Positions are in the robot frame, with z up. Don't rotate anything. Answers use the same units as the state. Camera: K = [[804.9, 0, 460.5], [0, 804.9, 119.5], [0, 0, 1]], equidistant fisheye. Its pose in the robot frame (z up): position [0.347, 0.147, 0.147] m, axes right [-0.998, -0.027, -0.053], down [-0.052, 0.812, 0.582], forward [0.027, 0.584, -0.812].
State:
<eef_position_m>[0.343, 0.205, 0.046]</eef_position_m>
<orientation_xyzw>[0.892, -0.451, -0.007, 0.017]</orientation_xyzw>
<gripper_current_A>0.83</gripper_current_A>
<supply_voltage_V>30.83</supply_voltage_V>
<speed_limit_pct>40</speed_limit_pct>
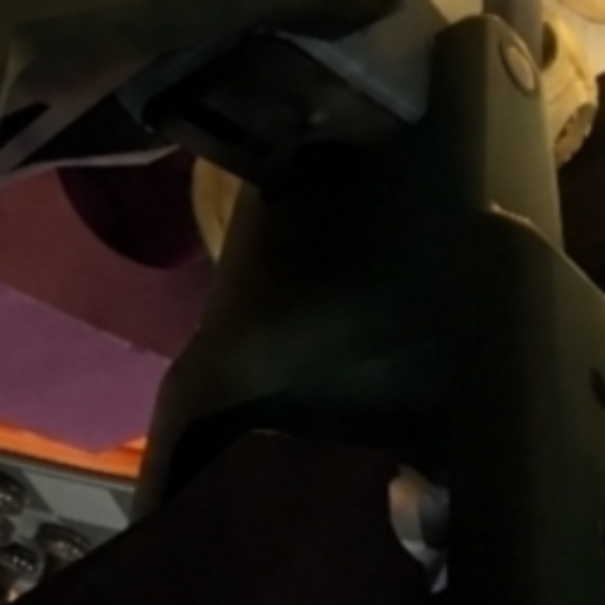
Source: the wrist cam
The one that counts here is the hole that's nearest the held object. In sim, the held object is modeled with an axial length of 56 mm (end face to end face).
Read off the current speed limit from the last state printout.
40%
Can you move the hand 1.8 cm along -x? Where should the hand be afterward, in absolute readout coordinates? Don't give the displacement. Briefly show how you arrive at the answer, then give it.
Now at [0.343, 0.205, 0.046]
Move by [-0.018, 0.000, 0.000]
x: 0.343 - 0.018 = 0.325
y: 0.205 + 0.000 = 0.205
z: 0.046 + 0.000 = 0.046
=> [0.325, 0.205, 0.046]
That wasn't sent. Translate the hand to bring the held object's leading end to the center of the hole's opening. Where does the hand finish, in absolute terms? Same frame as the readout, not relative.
[0.360, 0.195, 0.045]
